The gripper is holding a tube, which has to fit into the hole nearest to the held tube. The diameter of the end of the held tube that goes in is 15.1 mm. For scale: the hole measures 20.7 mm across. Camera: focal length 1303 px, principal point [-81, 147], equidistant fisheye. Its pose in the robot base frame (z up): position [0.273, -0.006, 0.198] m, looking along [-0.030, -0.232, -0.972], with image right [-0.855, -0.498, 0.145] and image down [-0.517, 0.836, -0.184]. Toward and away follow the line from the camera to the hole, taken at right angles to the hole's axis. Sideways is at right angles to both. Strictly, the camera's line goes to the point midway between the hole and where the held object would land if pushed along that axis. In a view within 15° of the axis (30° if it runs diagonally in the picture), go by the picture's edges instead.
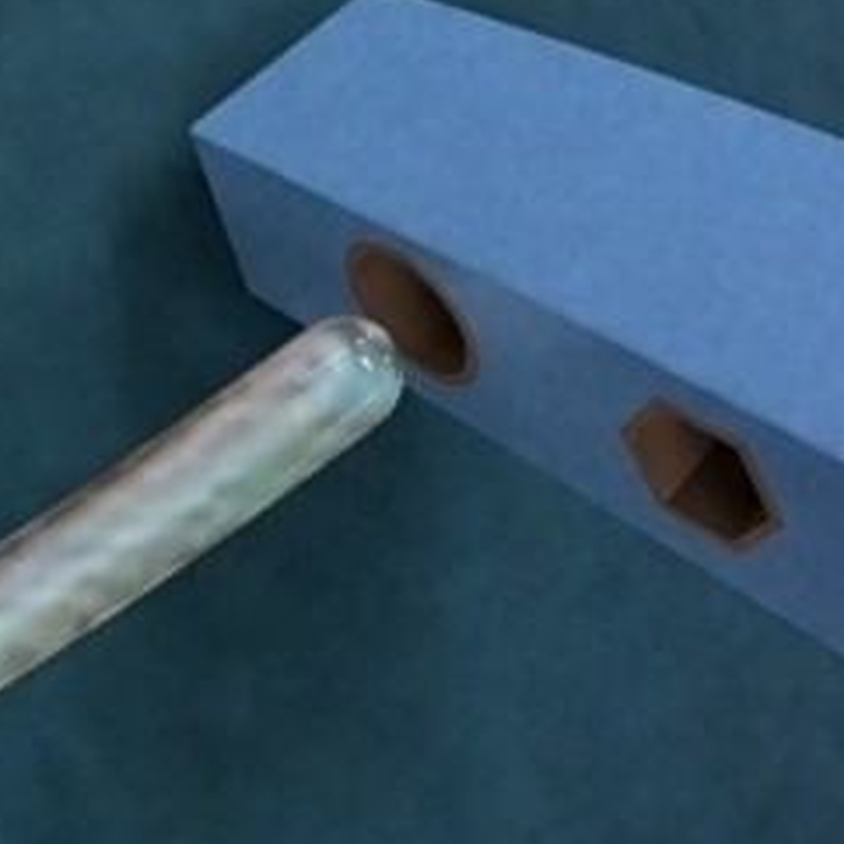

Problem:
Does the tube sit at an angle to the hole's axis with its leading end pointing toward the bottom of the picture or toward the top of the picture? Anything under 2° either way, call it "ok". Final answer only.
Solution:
down
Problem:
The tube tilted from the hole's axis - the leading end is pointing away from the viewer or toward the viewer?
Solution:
toward
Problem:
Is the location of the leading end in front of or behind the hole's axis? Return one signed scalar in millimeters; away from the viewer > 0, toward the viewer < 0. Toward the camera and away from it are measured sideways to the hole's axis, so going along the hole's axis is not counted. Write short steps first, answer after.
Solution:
Leading end at [388, 341], hole at [409, 315]
Gap along the axis ≈ 6.2 mm
Pushed straight in, it lands at [420, 312]
Its miss has a component of 9.6 px toward the viewer
Scale that way ≈ 3.24 px/mm
Offset = 9.6 / 3.24 = 3.0 mm
Final answer: -3.0
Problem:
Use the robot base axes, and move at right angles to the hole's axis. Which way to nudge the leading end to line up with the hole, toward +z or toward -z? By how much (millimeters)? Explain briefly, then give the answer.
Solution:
Move toward the bottom of the picture ≈ -0.6 mm, along [-0.88, 0.37, 0.29]
Move away from the viewer ≈ 3.0 mm, along [-0.27, 0.11, -0.96]
z: -0.6 × 0.29 + 3.0 × -0.96 = -3.1 mm
Final answer: -z, 3.1 mm
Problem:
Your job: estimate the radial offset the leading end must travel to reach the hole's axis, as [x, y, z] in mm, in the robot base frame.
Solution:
[-0.2, 0.1, -3.0]
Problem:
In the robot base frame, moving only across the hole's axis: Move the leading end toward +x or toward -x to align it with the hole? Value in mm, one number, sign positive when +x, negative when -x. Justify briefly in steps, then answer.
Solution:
Move toward the bottom of the picture ≈ -0.6 mm, along [-0.88, 0.37, 0.29]
Move away from the viewer ≈ 3.0 mm, along [-0.27, 0.11, -0.96]
x: -0.6 × -0.88 + 3.0 × -0.27 = -0.3 mm
Final answer: -0.3
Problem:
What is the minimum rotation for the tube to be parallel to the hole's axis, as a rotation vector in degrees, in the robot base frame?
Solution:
[5, -2, 4]
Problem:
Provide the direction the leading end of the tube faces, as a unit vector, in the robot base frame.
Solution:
[-0.44, -0.89, 0.10]
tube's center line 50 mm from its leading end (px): [70, 568]
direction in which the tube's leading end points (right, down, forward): [0.84, -0.53, 0.12]
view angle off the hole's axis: 65°
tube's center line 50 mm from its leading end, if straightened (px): [94, 595]
